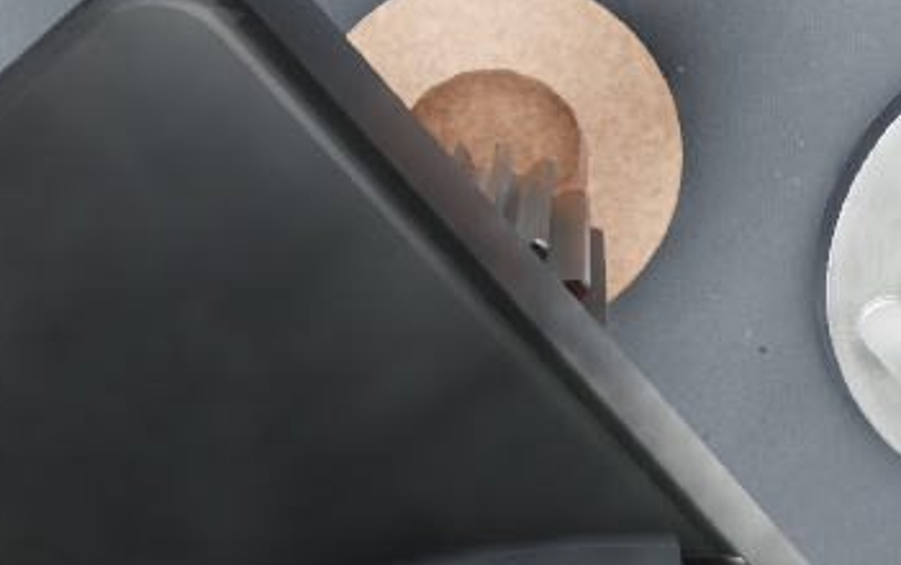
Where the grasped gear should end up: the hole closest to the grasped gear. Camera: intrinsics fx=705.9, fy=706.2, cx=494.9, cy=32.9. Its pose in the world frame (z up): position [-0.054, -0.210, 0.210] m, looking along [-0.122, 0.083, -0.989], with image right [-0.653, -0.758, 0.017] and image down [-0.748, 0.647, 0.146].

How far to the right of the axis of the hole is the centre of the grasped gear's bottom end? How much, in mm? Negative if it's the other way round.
-1.1
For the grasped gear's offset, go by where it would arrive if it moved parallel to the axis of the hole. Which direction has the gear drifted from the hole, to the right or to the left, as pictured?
It has drifted to the left.
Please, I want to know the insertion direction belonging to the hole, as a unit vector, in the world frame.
[0.00, 0.00, -1.00]
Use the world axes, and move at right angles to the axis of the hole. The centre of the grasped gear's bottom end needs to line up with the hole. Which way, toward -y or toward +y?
-y
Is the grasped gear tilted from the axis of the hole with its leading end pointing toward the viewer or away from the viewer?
toward
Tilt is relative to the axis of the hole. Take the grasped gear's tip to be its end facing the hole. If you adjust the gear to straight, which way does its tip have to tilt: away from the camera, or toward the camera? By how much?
Away from the camera, 9 degrees
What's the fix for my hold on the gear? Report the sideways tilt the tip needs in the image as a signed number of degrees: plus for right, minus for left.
-8°
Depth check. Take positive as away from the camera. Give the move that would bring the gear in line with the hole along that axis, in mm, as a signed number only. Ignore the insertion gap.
-4.2
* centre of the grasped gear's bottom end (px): (487, 244)
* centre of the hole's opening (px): (490, 165)
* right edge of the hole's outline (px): (590, 163)
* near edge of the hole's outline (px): (488, 67)
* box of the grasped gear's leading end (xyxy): [375, 139, 604, 340]
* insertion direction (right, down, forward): [-0.02, -0.15, 0.99]
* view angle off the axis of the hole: 19°
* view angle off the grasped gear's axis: 35°
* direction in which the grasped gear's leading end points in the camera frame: [0.12, -0.29, 0.95]
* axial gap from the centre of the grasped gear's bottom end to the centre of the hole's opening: 31.0 mm
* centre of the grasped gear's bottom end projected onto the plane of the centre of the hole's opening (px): (486, 183)
